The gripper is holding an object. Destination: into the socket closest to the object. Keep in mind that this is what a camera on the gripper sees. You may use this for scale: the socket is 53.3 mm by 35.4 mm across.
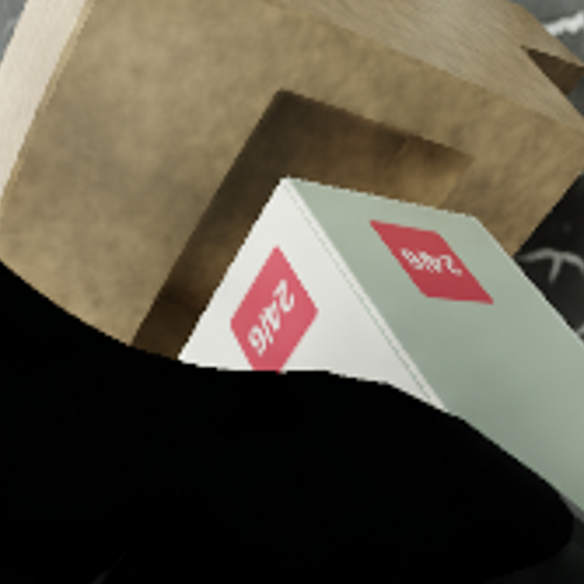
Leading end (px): (293, 342)
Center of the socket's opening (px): (292, 262)
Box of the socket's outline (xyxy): [120, 86, 476, 384]
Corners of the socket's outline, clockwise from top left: (279, 86), (476, 157), (304, 384), (120, 361)
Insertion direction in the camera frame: [-0.40, -0.64, 0.65]
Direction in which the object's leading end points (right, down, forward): [-0.52, -0.62, 0.59]
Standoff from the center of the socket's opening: 14 mm
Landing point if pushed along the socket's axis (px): (266, 273)
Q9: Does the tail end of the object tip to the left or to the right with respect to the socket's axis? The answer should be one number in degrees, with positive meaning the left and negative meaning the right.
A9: -7
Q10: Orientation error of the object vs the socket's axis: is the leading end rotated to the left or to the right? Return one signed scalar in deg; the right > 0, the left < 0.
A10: -7
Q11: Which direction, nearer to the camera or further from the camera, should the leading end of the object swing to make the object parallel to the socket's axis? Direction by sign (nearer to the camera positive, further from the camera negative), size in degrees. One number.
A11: -2
